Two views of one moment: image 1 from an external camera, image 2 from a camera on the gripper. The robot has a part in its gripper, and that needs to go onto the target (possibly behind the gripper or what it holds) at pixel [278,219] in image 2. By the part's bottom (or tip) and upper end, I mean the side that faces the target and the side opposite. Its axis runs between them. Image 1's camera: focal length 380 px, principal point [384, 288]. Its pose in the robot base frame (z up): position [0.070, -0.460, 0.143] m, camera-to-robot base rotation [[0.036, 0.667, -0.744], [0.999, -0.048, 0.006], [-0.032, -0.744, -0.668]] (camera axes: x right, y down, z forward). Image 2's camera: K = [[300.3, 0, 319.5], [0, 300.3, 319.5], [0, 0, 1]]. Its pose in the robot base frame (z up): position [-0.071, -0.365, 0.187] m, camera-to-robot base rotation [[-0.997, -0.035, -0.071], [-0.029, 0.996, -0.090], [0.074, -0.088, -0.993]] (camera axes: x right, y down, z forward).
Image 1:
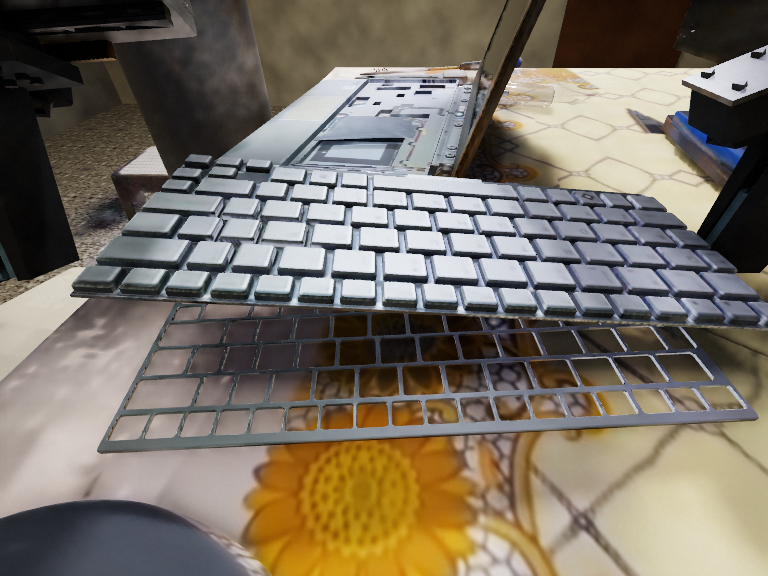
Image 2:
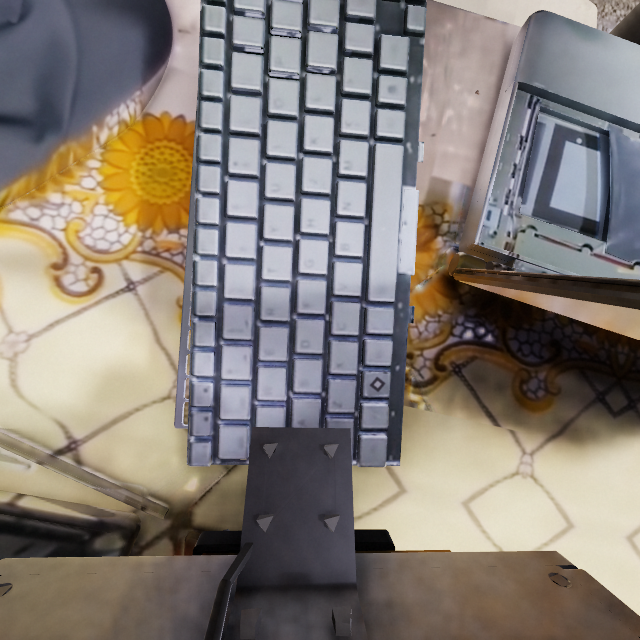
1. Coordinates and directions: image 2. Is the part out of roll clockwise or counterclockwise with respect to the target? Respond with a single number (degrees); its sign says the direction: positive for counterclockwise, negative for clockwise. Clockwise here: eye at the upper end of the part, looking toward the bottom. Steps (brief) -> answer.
Across its bottom, its midline runs from [195, 198] to [419, 214]
Matched to the target, that would run from [195, 199] to [419, 213]
So it's rolled about 0°
Answer: 0

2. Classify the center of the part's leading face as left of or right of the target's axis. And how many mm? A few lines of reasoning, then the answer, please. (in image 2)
Bottom at [310, 206], target at [278, 219]
Gap along the axis ≈ 44.7 mm
Pushed straight on, it lands at [307, 239]
Its miss has a component of 28.1 px right
Scale that way ≈ 1.58 px/mm
Offset = 28.1 / 1.58 = 17.8 mm
Answer: right, 17.8 mm

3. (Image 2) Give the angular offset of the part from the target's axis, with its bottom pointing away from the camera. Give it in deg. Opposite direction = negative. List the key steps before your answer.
Bottom at [310, 206]
10 mm back along its center line: [311, 199]
If it were straight, that would be at [311, 196]
The difference has a component of 2.7 px toward the camera
At about 2.13 px/mm, that's 2.7 / 2.13 = 1.3 mm
Its upper end leans asin(1.3 / 10) = 7° that way, so its bottom points away from the camera
Answer: +7

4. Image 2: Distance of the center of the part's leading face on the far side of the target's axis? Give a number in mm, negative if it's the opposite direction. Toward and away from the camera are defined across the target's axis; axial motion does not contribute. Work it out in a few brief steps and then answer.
Image 2: bottom at [310, 206], target at [278, 219]
Image 1: bottom at [440, 230], target at [415, 328]
Let g be the gap along the axis, d the offset away from image 2's camera, and s the offset to the right in image 2
s ≈ 17.7 mm
In image 2 it looks 3.9 mm out along the axis: 0.4 g + 0.91 d - 0.1 s = 3.9
In image 1 it looks 44.8 mm out along the axis: 0.67 g - 0.15 d + 0.73 s = 44.8
Solving: g = 44.6 mm, d = -13.4 mm
Answer: -13.4
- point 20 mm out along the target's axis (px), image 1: [416, 299]
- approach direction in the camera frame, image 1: [0.03, 0.74, 0.67]
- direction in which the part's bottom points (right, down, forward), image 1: [-0.10, 0.75, 0.66]
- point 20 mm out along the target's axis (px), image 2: [276, 204]
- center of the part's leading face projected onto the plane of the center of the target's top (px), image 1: [435, 301]

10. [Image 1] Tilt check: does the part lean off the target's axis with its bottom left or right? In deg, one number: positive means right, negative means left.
-7

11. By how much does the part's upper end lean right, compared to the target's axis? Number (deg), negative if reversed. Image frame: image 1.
+7
